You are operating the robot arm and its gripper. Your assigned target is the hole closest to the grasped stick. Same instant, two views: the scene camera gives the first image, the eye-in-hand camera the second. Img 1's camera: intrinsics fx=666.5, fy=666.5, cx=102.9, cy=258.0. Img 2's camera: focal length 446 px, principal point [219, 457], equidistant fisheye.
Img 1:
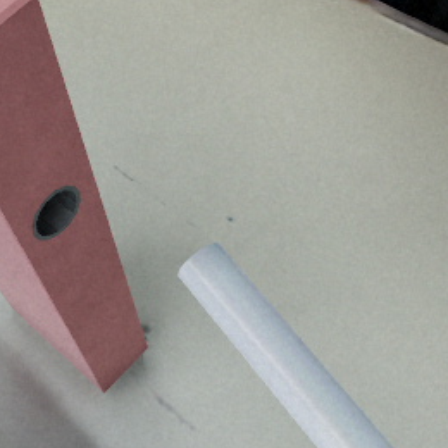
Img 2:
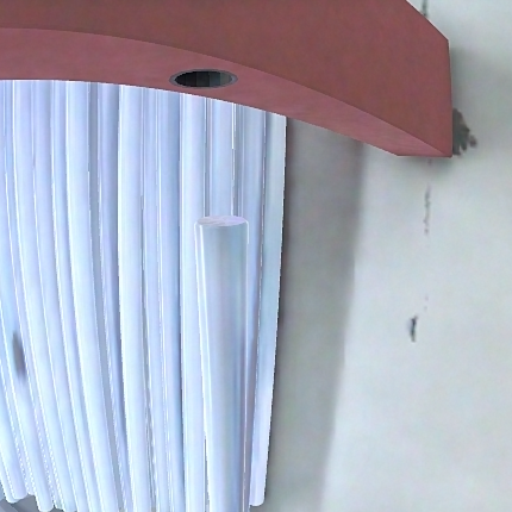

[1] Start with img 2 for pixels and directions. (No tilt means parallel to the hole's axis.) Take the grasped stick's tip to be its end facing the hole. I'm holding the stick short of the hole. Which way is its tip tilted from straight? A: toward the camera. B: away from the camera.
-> A

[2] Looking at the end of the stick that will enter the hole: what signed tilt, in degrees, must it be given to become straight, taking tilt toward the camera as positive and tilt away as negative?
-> -15°

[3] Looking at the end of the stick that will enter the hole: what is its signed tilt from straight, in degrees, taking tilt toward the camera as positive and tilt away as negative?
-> 15°

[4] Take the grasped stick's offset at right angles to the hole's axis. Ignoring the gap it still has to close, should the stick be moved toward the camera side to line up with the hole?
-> No

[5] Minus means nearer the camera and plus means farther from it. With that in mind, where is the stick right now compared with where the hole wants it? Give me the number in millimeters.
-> -7.4 mm

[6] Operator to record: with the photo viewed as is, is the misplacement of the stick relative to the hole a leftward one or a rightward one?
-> Rightward

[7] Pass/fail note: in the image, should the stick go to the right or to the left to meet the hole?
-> To the left
